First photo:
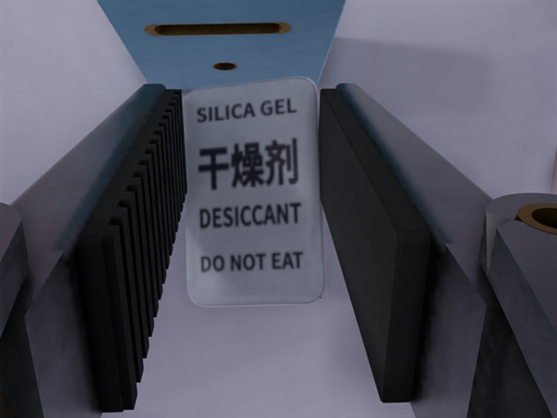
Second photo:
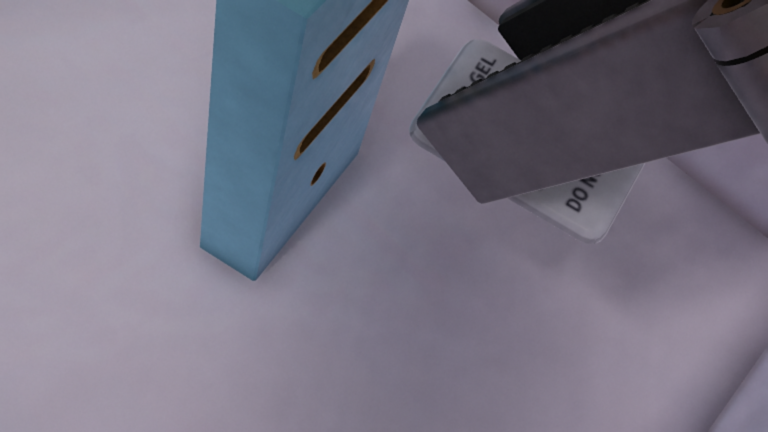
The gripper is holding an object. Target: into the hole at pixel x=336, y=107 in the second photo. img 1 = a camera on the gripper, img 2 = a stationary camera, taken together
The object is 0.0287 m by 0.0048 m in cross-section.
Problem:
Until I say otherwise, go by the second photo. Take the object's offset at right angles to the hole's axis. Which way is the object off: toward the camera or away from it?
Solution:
Toward the camera, 7.6 mm.
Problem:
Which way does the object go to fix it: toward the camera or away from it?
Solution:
Away from the camera, 7.6 mm.
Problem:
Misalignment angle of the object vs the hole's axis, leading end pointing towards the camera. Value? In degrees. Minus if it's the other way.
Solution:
0
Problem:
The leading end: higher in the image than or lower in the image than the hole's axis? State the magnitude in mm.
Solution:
Higher, 15.7 mm
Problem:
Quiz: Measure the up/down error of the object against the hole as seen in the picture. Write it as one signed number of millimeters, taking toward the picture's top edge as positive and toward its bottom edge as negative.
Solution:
+15.7 mm
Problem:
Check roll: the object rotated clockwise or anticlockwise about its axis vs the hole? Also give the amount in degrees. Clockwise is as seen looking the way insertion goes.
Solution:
Anticlockwise, 16°
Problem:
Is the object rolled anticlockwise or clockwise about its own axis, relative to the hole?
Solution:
Anticlockwise
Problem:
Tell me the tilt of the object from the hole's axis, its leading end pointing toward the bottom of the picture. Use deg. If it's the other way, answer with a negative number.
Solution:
+1
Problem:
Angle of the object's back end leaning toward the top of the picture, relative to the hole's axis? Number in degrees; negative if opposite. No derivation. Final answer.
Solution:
+1
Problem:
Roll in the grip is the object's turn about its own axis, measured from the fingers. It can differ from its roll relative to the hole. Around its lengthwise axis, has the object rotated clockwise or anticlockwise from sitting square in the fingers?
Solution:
Anticlockwise
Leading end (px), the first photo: (248, 81)
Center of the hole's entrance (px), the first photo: (218, 29)
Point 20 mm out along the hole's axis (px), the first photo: (220, 113)
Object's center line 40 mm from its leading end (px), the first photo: (254, 279)
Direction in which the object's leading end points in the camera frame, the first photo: [-0.04, -0.99, 0.10]
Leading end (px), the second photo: (437, 83)
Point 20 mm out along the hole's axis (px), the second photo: (412, 154)
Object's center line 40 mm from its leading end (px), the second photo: (605, 181)
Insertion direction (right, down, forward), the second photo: [-0.84, -0.53, 0.11]
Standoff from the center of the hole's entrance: 17.7 mm
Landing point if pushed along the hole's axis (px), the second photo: (366, 40)
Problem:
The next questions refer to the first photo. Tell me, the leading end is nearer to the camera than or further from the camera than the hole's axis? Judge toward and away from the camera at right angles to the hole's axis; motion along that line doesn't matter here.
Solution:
Nearer
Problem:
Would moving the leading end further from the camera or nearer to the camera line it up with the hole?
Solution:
Further
